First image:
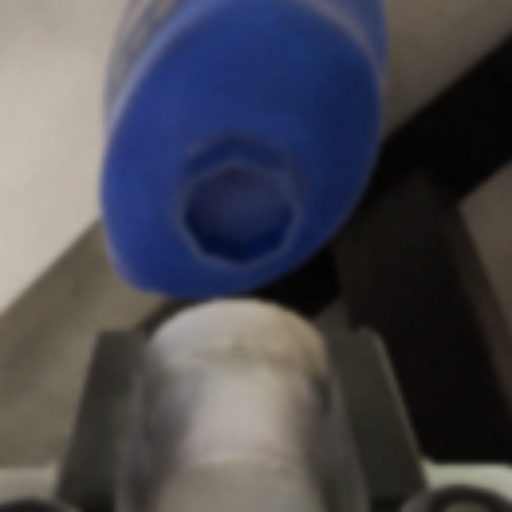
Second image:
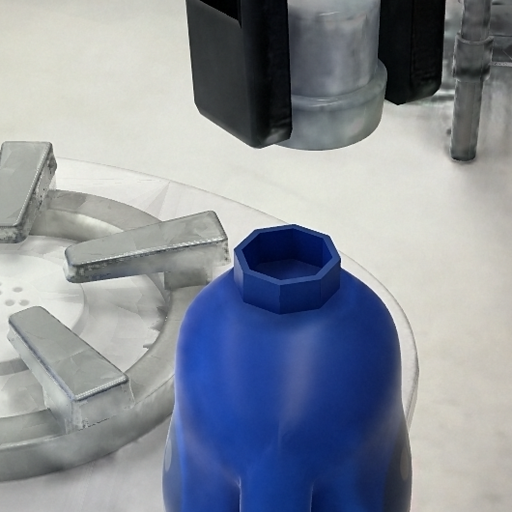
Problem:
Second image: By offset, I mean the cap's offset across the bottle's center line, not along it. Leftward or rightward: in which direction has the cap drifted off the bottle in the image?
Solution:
Rightward
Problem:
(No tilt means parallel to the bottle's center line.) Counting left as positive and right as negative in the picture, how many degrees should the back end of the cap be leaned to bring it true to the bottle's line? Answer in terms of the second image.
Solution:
4°
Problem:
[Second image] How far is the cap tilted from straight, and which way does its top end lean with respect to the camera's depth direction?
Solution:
5 degrees, top end toward the camera
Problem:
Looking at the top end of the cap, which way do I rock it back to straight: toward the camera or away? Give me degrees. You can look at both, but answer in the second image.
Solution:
Away from the camera, 5°
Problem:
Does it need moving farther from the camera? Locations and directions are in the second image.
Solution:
Yes.
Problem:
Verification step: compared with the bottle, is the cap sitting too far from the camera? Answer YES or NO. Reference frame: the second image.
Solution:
NO
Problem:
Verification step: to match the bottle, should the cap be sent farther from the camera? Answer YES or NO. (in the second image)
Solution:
YES
